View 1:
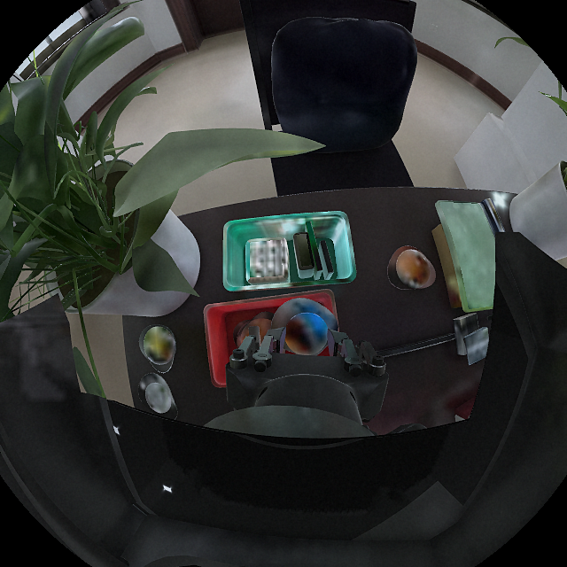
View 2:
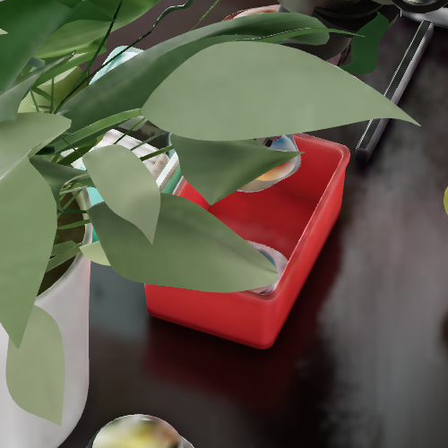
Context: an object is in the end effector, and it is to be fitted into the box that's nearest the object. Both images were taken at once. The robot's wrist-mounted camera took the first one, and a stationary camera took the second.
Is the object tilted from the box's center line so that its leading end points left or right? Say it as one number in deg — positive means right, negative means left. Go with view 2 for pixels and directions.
-6
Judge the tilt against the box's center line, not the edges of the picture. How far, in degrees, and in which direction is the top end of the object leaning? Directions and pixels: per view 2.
6° to the right
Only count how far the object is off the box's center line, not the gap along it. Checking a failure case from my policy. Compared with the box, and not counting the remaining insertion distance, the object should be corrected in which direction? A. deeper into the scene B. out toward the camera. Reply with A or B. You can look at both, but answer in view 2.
B
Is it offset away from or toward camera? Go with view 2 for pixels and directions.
Away
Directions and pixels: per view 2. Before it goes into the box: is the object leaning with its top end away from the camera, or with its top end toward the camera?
toward
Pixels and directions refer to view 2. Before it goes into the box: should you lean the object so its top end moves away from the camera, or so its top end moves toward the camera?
away
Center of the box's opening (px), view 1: (270, 341)
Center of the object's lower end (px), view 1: (304, 327)
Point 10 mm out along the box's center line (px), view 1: (269, 341)
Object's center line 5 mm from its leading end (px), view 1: (304, 328)
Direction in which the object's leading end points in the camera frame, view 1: [0.09, 0.05, 0.99]
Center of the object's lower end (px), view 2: (252, 152)
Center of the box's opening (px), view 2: (245, 202)
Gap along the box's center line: 7 mm
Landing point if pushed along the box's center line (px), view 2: (252, 159)
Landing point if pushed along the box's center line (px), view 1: (304, 327)
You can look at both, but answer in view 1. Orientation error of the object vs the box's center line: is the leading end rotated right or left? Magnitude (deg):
Right, 1°
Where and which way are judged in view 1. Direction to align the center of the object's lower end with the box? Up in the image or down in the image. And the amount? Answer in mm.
Down, 15 mm
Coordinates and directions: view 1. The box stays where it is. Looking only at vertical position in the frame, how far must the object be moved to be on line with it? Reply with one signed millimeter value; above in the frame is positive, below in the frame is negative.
-15 mm
